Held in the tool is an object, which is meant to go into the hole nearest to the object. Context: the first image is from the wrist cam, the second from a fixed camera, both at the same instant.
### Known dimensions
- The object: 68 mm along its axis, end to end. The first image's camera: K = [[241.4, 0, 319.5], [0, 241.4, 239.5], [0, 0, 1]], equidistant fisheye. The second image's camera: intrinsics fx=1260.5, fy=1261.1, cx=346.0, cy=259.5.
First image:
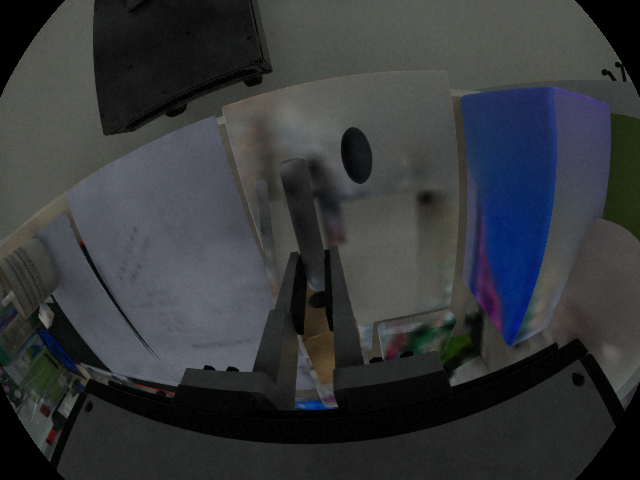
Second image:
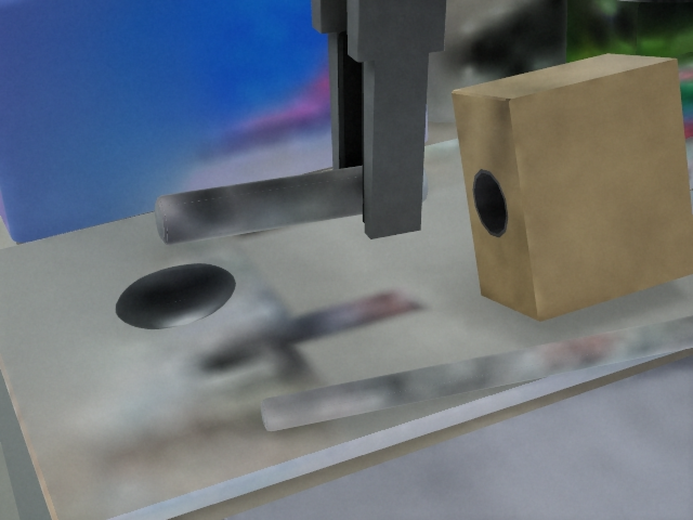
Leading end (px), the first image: (319,284)
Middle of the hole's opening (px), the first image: (321,299)
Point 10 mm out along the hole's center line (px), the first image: (317,286)
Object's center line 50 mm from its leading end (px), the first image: (299,199)
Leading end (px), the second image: (420,180)
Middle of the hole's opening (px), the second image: (490,203)
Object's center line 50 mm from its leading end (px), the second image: (230,210)
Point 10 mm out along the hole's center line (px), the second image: (456,212)
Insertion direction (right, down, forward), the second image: [0.91, -0.25, 0.33]
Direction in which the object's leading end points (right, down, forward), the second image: [0.93, -0.16, 0.34]
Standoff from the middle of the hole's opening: 18 mm
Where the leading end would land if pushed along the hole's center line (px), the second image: (483,164)
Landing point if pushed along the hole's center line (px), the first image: (326,309)
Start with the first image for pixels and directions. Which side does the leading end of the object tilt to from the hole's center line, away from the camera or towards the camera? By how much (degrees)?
Away, 5°
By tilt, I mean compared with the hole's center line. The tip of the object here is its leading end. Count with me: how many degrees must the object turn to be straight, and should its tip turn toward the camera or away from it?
5 degrees, toward the camera.
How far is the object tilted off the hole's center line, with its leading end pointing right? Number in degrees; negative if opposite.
-1
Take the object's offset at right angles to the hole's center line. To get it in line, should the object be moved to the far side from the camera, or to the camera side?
To the far side from the camera, 10 mm.
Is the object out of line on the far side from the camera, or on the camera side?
On the camera side, 10 mm.
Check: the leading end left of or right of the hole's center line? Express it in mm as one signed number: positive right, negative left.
+1
